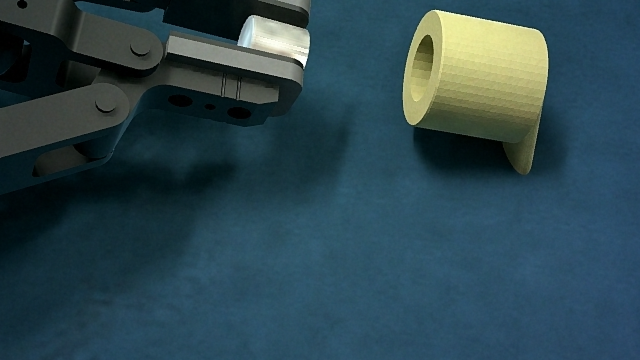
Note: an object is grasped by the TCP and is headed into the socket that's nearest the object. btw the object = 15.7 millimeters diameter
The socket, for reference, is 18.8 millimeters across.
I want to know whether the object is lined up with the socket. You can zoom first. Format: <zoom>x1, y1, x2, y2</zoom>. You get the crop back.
<zoom>120, 0, 470, 350</zoom>
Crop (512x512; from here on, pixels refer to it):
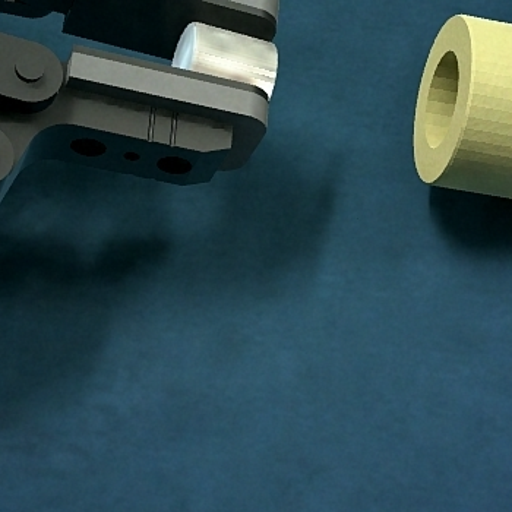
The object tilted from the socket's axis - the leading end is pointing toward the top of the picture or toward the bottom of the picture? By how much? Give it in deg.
down, 4.6°
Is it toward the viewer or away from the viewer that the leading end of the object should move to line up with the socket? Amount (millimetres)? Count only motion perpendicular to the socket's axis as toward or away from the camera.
toward, 4.5 mm
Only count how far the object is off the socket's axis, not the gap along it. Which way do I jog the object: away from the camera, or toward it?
toward
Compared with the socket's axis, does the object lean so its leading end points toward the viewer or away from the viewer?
away
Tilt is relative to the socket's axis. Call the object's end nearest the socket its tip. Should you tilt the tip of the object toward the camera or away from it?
toward
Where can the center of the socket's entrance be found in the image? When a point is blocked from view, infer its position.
[441, 99]
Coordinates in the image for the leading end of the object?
[262, 83]
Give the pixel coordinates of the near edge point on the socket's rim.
[456, 101]
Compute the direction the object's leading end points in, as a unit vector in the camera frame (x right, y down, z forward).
[0.92, 0.21, 0.32]
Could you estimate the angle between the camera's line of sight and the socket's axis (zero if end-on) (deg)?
73.0°
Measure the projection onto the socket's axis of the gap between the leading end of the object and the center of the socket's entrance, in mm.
34.0 mm
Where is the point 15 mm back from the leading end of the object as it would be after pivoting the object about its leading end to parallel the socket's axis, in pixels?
[185, 69]
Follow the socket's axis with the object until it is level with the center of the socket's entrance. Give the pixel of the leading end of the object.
[431, 114]
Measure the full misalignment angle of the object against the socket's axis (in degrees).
6.9°
